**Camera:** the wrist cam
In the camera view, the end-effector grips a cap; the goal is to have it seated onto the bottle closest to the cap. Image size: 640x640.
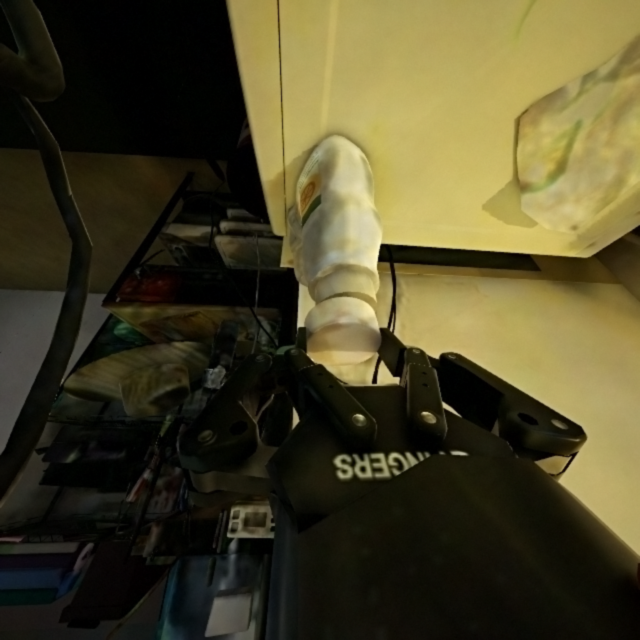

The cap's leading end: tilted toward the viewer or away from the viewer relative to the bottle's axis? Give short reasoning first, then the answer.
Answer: Leading end at (339, 322)
20 mm back along its center line: (342, 341)
If it were straight, that would be at (341, 343)
The difference has a component of 2.0 px toward the viewer
At about 0.52 px/mm, that's 2.0 / 0.52 = 3.8 mm
Its tail end leans asin(3.8 / 20) = 11° that way, so its leading end points away from the viewer
Answer: away
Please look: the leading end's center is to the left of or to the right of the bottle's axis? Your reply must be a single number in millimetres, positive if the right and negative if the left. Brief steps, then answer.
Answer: Leading end at (339, 322), bottle at (346, 311)
Gap along the axis ≈ 11.4 mm
Pushed straight on, it lands at (338, 311)
Its miss has a component of 7.7 px to the left
Scale that way ≈ 1.11 px/mm
Offset = 7.7 / 1.11 = 6.9 mm
Answer: -6.9
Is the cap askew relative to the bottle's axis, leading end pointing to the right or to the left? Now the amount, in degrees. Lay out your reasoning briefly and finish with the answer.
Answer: Leading end at (339, 322)
20 mm back along its center line: (342, 341)
If it were straight, that would be at (341, 343)
The difference has a component of 1.0 px to the right
At about 1.23 px/mm, that's 1.0 / 1.23 = 0.8 mm
Its tail end leans asin(0.8 / 20) = 2° that way, so its leading end points to the left
Answer: left, 2°
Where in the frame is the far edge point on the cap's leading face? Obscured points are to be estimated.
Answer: (342, 343)
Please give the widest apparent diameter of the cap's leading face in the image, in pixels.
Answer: 71 px
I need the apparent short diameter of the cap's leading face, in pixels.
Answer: 47 px
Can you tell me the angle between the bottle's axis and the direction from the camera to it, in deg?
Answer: 57°
